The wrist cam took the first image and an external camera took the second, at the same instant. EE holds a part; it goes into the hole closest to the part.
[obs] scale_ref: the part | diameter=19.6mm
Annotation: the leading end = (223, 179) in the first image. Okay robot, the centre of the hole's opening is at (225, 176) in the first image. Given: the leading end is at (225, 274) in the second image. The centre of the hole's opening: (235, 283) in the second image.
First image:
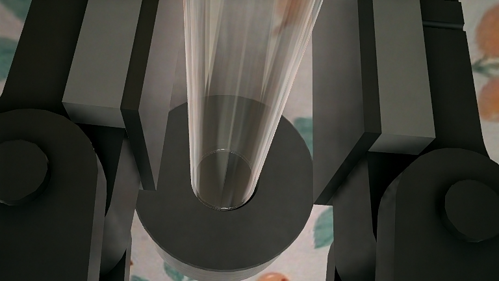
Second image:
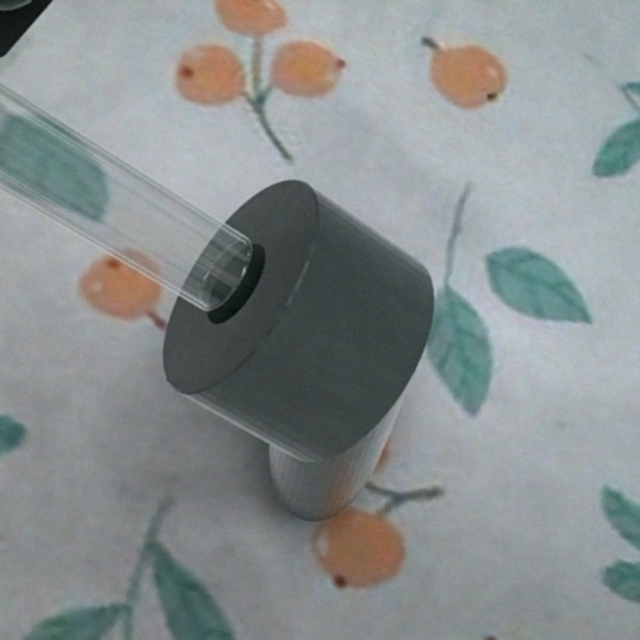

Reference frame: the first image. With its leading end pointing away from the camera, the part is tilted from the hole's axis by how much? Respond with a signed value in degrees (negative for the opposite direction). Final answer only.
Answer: -1

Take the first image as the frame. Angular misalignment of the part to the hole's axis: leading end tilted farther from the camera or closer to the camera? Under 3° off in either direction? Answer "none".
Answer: none

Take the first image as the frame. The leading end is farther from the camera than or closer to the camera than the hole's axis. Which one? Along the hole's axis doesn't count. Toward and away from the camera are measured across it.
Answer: Closer

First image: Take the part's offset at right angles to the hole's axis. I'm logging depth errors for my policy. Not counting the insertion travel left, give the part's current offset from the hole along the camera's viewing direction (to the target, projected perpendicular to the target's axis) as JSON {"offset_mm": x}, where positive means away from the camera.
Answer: {"offset_mm": -2.1}

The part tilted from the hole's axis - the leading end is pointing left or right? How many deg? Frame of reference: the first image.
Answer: 0°
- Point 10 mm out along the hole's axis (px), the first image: (226, 167)
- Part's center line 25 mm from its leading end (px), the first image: (228, 150)
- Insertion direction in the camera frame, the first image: [-0.09, 0.35, 0.93]
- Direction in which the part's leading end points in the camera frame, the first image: [-0.09, 0.37, 0.92]
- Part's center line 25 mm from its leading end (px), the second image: (137, 220)
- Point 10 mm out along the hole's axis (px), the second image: (202, 262)
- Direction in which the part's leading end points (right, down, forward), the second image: [0.76, 0.47, 0.46]
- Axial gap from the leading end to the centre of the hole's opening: 4.3 mm
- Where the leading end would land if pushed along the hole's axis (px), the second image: (240, 283)
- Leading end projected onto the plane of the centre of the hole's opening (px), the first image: (222, 183)
